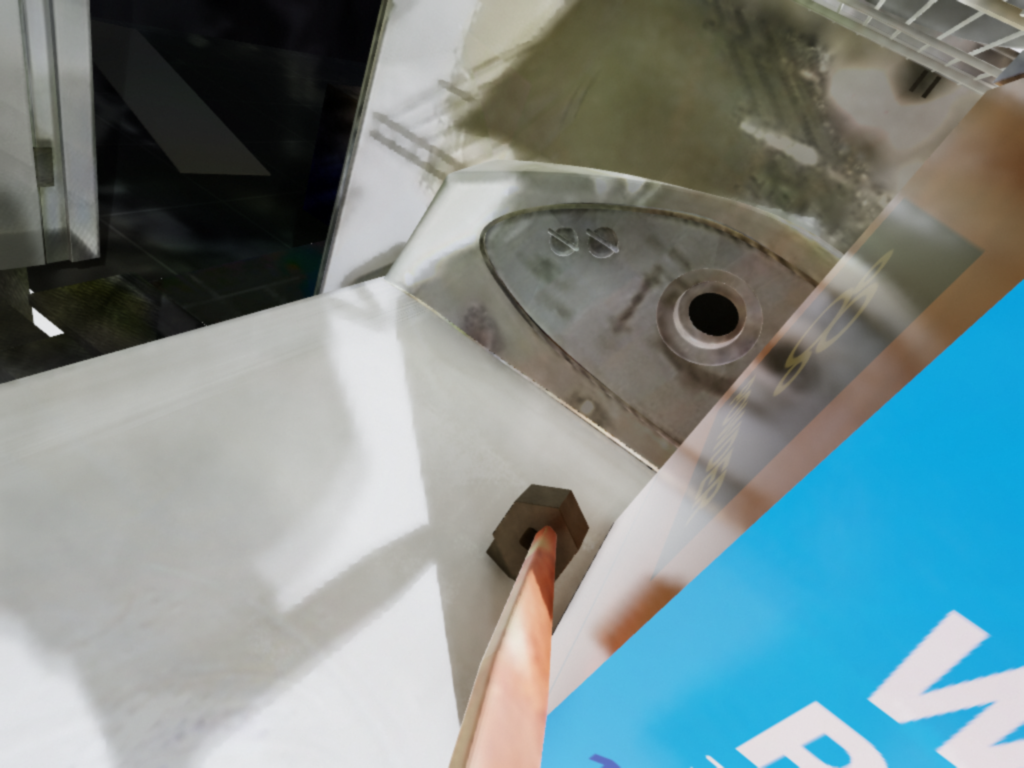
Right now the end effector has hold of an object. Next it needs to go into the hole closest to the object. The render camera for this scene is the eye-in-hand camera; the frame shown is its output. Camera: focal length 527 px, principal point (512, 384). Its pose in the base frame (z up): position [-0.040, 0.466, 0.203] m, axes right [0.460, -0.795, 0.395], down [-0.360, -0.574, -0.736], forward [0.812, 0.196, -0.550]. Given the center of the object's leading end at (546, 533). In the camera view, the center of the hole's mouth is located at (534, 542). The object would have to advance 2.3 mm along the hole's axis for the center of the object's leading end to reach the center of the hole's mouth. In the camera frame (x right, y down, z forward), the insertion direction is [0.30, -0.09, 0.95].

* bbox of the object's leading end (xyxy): [537, 524, 556, 542]
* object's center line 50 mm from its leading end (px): (530, 605)
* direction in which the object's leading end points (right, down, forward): [0.16, -0.14, 0.98]
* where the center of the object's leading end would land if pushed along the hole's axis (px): (548, 531)
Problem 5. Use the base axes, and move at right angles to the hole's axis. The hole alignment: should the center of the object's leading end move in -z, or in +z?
-z
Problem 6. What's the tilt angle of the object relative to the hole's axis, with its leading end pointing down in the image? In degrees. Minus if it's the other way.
-3
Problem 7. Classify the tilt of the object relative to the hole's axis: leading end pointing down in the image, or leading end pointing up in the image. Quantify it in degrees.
up, 3°
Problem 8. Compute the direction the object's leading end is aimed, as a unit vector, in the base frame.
[0.92, 0.15, -0.37]
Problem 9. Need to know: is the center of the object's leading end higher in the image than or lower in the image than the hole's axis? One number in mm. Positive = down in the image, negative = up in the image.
-5.1
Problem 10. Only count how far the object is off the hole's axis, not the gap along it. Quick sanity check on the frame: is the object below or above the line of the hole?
Above
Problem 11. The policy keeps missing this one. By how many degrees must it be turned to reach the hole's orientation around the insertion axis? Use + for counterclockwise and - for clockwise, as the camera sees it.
15°
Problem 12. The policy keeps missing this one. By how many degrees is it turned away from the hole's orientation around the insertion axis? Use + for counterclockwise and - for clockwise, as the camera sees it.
-15°
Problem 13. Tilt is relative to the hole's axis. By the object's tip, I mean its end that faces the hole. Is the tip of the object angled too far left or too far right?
Too far left
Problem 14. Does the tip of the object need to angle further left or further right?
Further right
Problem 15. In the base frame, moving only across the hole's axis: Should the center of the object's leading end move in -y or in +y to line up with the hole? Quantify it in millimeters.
+y, 1.9 mm
